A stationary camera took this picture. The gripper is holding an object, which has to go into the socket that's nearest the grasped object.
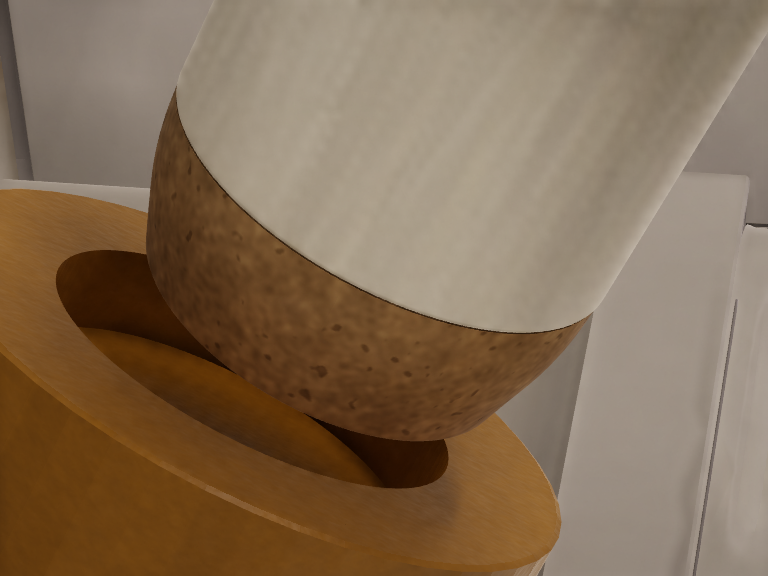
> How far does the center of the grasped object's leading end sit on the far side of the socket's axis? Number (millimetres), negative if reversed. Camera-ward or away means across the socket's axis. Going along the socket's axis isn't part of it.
-9.6
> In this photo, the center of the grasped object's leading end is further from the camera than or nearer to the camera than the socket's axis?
Nearer
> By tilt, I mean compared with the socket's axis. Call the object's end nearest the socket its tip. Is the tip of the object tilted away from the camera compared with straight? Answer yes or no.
yes
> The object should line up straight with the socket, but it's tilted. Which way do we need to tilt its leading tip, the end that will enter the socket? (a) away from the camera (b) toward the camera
b
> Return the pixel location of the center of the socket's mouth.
(255, 364)
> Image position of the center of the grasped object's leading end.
(324, 311)
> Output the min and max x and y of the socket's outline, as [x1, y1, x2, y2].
[57, 250, 448, 488]
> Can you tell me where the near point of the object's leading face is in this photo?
(276, 404)
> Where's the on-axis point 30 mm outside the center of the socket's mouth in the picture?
(323, 233)
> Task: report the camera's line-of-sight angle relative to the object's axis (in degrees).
60
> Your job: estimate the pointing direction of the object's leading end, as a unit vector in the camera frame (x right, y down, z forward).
[-0.43, 0.77, 0.48]
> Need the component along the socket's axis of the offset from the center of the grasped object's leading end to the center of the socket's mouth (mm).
19.1
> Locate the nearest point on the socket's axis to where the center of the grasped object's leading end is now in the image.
(298, 281)
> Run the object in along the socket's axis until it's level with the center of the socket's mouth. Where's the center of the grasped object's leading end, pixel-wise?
(279, 395)
